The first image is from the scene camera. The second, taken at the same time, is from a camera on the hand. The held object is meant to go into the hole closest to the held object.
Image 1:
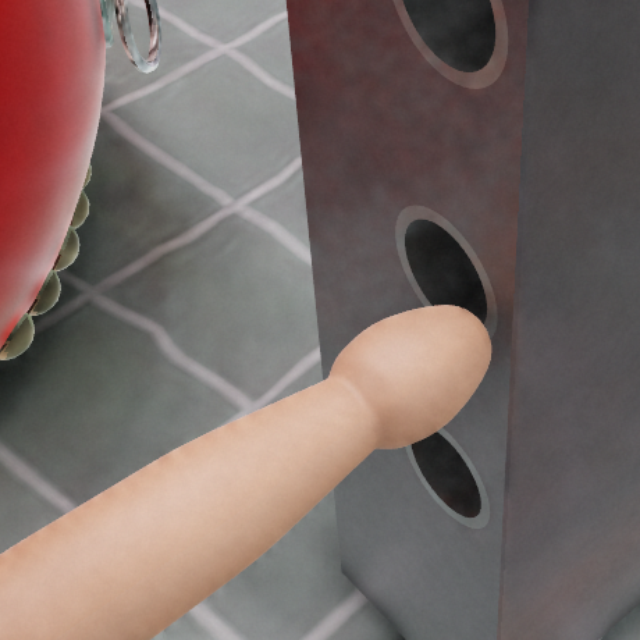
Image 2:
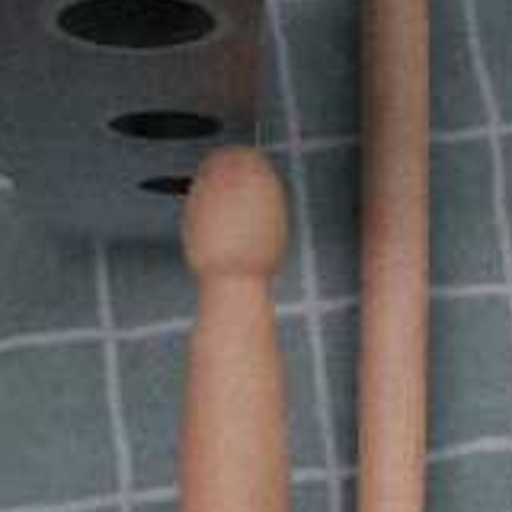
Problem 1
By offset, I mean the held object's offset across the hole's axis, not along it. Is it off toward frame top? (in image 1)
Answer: No
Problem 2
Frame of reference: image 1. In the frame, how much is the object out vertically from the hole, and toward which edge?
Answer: 7.6 mm, toward the bottom edge
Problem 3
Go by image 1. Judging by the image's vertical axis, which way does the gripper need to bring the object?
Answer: Up
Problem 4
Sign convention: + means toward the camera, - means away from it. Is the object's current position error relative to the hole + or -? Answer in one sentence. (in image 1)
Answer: The error is +.
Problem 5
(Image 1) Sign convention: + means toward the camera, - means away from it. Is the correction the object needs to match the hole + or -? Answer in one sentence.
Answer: The correction is -.
